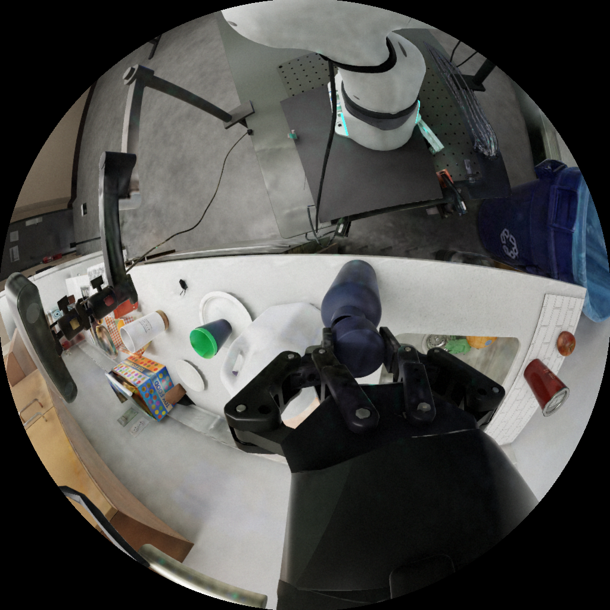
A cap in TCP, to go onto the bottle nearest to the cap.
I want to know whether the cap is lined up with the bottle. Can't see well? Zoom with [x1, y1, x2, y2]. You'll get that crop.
[310, 270, 410, 370]
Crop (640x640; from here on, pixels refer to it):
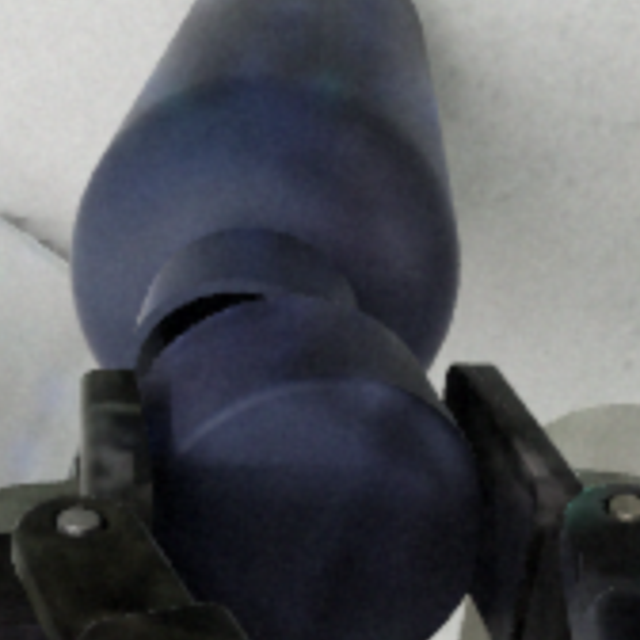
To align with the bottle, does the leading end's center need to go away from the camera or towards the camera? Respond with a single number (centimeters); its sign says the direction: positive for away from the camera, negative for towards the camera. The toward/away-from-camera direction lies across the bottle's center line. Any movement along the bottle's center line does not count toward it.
0.66
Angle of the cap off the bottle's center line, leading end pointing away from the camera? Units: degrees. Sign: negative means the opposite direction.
6
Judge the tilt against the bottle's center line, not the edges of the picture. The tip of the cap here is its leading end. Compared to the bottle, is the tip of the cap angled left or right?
Left.
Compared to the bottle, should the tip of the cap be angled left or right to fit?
Right.
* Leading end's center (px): (279, 444)
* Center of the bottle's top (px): (238, 390)
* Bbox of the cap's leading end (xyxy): [120, 294, 433, 579]
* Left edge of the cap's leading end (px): (121, 429)
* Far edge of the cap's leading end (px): (254, 580)
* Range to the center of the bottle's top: 20.5 cm
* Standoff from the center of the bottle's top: 2.50 cm
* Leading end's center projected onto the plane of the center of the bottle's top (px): (291, 360)
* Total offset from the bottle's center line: 0.97 cm
